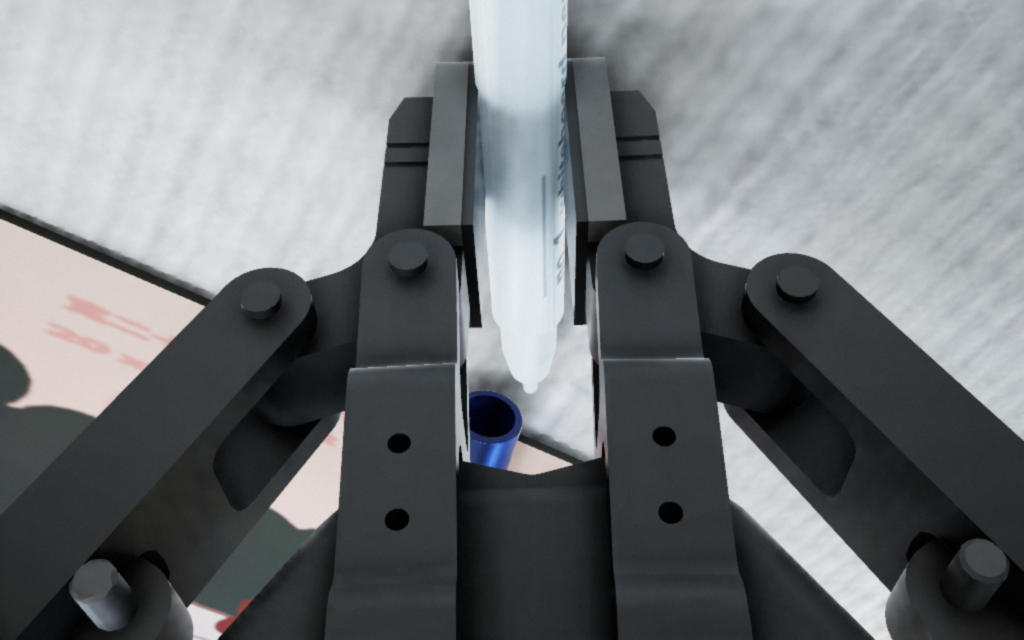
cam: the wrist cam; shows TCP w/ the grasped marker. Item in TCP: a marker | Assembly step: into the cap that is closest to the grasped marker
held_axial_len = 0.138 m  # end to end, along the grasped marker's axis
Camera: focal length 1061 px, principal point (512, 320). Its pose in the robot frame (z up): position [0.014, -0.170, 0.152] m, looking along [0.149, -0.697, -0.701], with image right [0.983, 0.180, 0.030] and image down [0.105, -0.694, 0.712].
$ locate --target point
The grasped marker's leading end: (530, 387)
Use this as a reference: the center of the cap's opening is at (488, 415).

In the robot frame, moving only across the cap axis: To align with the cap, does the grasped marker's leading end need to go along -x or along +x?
-x

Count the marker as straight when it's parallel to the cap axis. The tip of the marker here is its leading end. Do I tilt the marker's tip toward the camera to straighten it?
Yes.

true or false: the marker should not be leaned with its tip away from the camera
true

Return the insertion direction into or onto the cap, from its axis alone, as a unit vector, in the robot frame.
[-0.02, -1.00, 0.03]

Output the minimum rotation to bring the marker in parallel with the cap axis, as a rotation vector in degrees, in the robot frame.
[-8, 0, -13]

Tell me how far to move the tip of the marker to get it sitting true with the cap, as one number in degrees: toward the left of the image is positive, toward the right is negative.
11°

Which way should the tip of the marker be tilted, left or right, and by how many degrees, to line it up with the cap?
Left, 11 degrees

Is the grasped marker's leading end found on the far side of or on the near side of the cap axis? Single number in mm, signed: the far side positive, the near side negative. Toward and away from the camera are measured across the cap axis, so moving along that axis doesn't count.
+5.5

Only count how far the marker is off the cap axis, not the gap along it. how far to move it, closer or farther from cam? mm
closer, 5.5 mm

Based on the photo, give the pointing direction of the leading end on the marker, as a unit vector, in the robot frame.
[0.21, -0.97, -0.11]

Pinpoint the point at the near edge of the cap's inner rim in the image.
(482, 435)

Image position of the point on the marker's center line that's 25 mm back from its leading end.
(528, 313)

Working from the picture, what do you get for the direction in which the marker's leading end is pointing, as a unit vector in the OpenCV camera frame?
[0.03, 0.62, 0.79]

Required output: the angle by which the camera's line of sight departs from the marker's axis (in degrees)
35

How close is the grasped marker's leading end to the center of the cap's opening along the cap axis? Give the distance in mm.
6.0 mm

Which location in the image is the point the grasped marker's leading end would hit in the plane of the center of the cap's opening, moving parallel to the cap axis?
(524, 406)

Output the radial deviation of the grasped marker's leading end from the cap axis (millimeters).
8.7

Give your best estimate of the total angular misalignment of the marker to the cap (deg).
15
